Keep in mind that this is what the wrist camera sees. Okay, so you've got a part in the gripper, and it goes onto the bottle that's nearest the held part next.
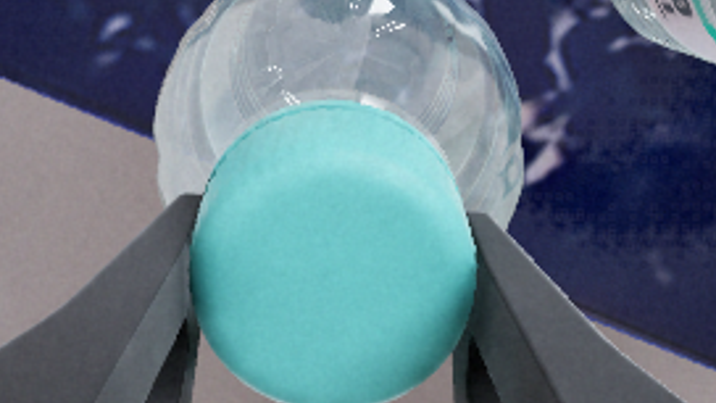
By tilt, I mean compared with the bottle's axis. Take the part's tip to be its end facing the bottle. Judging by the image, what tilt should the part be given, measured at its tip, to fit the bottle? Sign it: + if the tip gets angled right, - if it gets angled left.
2.3°
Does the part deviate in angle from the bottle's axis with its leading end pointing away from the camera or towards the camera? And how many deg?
towards, 6.4°
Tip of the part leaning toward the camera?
Yes
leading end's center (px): (331, 224)
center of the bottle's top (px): (331, 219)
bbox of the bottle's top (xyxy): [201, 89, 463, 346]
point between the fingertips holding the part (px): (331, 241)
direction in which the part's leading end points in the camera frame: [0.02, -0.20, 0.98]
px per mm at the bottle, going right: 8.2
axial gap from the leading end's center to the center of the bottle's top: 0.002 m
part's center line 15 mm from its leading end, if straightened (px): (327, 267)
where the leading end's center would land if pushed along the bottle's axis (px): (331, 219)
